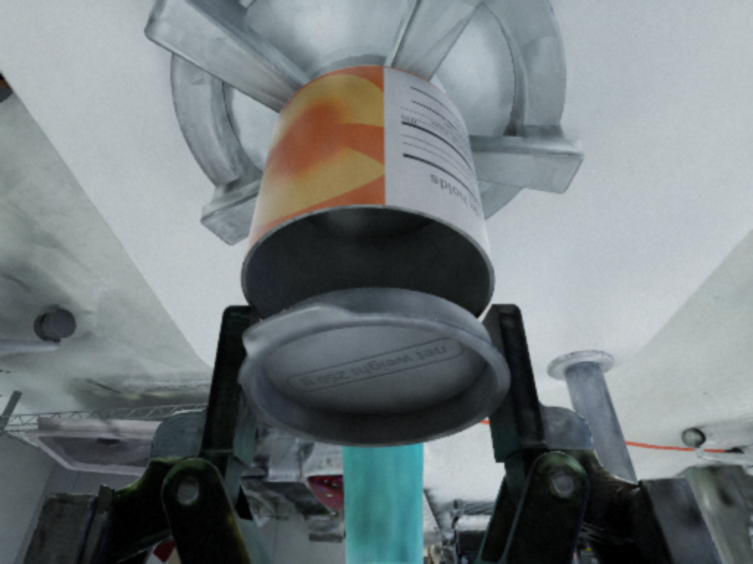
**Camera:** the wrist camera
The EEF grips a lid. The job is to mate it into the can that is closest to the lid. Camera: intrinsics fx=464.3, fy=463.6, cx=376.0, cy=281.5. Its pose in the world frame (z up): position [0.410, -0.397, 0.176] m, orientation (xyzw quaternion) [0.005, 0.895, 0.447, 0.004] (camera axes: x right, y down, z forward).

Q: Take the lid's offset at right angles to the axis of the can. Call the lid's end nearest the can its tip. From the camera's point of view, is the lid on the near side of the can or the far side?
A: The far side.
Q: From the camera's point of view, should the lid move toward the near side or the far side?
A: Toward the near side.
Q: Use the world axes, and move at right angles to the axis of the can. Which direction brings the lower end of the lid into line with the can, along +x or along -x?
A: +x
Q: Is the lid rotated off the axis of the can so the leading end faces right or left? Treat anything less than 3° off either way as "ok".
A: ok
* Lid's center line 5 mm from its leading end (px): (374, 379)
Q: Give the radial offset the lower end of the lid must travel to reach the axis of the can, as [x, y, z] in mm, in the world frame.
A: [1.5, -10.8, 0.0]
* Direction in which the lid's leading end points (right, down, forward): [-0.01, -0.76, 0.66]
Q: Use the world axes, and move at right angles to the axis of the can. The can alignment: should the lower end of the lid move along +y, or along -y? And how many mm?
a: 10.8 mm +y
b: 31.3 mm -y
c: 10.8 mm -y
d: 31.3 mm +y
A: c
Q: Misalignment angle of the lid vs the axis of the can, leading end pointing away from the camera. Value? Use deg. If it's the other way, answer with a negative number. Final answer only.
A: 4
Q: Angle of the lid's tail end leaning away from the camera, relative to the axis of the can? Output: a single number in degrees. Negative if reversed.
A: -4
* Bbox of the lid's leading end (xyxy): [255, 287, 492, 413]
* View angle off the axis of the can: 55°
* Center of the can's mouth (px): (368, 294)
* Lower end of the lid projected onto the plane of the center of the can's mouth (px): (374, 316)
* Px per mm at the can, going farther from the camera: 2.2
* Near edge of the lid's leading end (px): (375, 287)
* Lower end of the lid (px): (374, 362)
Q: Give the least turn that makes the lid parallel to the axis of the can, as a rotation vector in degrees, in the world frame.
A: [-4, 1, 0]
